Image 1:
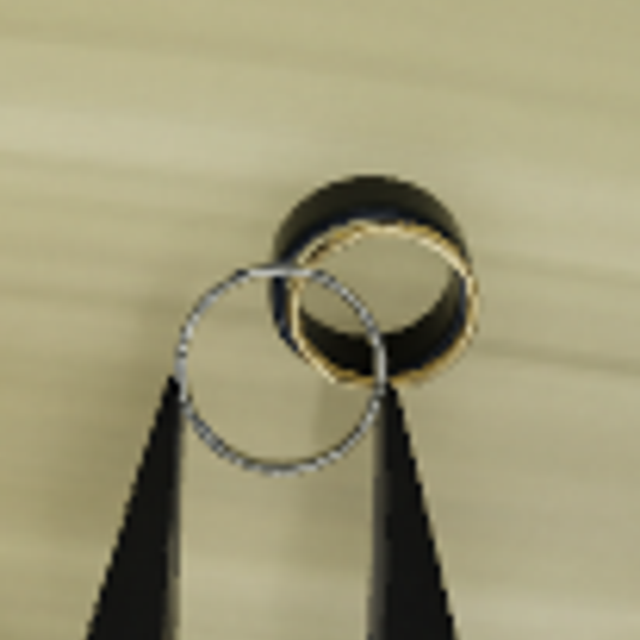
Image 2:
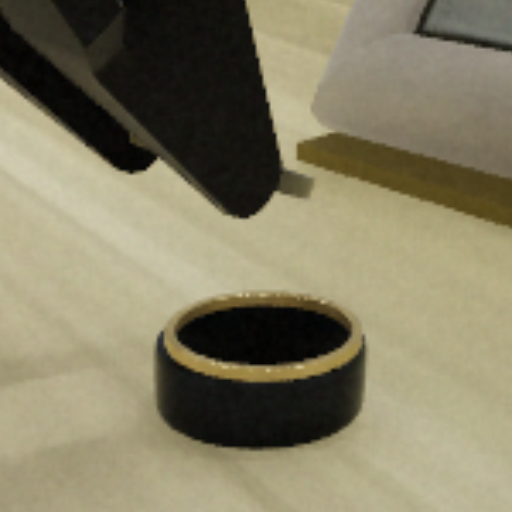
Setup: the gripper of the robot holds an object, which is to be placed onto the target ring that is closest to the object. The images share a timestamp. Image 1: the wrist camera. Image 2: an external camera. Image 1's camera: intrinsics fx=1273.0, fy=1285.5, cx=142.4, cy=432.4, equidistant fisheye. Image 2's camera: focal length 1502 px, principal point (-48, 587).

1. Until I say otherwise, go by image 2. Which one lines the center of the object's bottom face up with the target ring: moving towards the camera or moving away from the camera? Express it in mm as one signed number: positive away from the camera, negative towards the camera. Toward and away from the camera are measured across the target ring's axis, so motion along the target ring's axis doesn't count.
-10.7
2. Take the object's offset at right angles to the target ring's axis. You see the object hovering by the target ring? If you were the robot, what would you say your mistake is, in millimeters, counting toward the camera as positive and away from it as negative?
-10.7 mm
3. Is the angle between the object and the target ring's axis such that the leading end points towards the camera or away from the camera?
towards
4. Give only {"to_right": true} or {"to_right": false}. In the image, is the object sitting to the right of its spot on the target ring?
{"to_right": false}
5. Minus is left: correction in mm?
5.0 mm
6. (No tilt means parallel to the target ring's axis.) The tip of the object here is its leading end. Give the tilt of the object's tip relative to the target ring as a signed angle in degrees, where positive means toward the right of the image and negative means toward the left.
-20°
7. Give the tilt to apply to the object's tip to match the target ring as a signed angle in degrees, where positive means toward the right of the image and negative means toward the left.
+20°
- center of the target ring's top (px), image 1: (385, 313)
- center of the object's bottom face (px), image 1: (280, 367)
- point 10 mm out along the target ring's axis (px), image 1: (391, 366)
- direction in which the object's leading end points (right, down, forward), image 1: [0.11, -0.22, 0.97]
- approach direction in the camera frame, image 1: [0.09, -0.62, 0.78]
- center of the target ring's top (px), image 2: (262, 326)
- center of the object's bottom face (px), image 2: (218, 171)
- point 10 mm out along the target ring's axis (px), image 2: (264, 238)
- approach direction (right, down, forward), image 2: [0.09, 0.84, 0.53]
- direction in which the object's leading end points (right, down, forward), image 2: [-0.29, 0.90, 0.33]
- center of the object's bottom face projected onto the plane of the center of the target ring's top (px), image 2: (218, 290)
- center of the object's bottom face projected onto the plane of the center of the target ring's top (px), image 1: (280, 293)
